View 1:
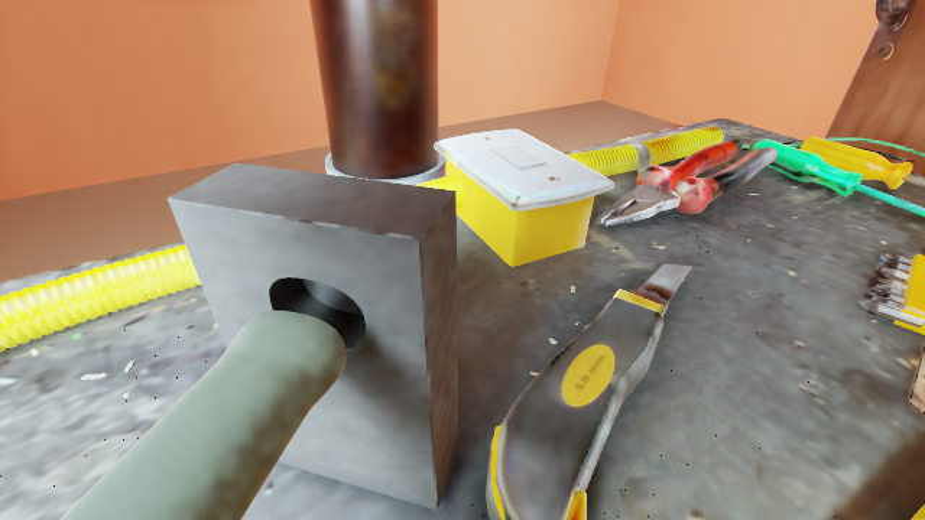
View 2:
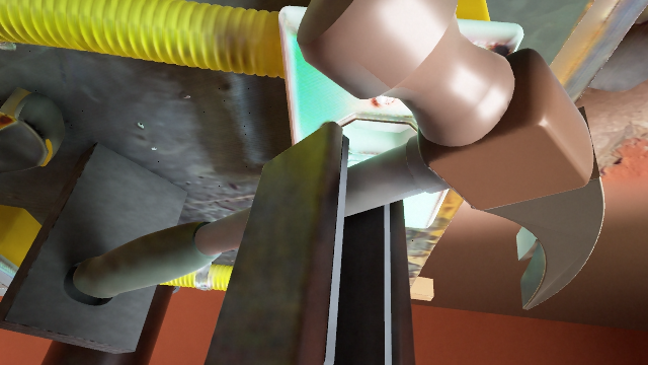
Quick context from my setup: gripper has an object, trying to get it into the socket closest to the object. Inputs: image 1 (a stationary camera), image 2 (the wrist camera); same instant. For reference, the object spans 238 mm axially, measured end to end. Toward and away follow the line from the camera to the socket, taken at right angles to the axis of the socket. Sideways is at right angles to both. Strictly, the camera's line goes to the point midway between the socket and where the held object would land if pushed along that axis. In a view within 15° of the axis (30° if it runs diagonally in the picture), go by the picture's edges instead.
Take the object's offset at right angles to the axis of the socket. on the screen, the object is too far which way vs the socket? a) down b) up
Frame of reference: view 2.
b
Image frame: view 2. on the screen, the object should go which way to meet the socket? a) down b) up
a
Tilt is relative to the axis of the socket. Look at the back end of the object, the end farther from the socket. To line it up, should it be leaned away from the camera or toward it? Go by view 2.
Away
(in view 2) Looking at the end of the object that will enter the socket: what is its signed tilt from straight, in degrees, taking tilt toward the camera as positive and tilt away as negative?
-7°
